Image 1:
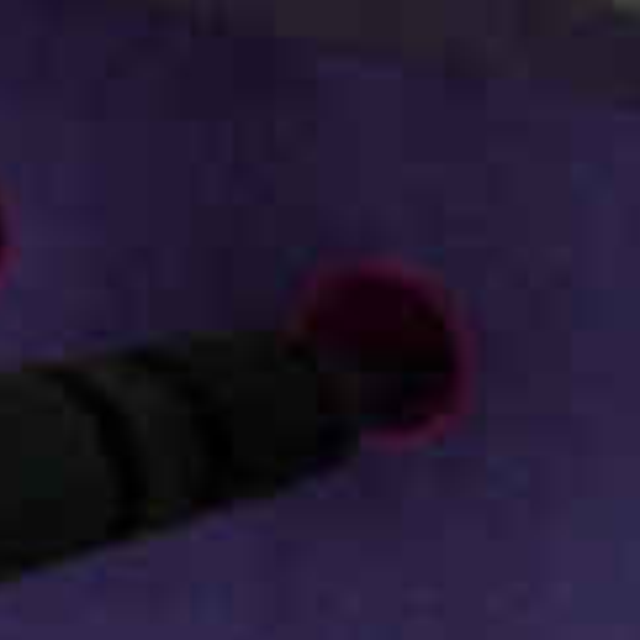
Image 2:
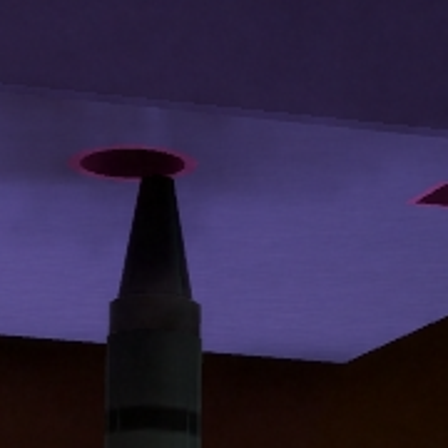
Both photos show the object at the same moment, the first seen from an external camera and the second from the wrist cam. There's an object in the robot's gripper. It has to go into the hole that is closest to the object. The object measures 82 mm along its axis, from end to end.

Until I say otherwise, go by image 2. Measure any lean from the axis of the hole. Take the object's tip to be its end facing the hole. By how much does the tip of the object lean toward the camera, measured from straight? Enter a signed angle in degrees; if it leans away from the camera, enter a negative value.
-5°
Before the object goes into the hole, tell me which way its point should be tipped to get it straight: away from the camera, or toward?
Toward
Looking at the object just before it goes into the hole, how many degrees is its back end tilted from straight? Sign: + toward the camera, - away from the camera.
+5°
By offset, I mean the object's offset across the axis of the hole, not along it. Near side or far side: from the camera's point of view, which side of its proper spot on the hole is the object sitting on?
Far side
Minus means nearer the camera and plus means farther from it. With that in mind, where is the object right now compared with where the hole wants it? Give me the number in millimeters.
+1.0 mm
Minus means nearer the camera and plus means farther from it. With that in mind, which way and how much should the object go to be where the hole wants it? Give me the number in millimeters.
-1.0 mm
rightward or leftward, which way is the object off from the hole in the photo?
rightward
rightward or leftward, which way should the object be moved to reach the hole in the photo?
leftward
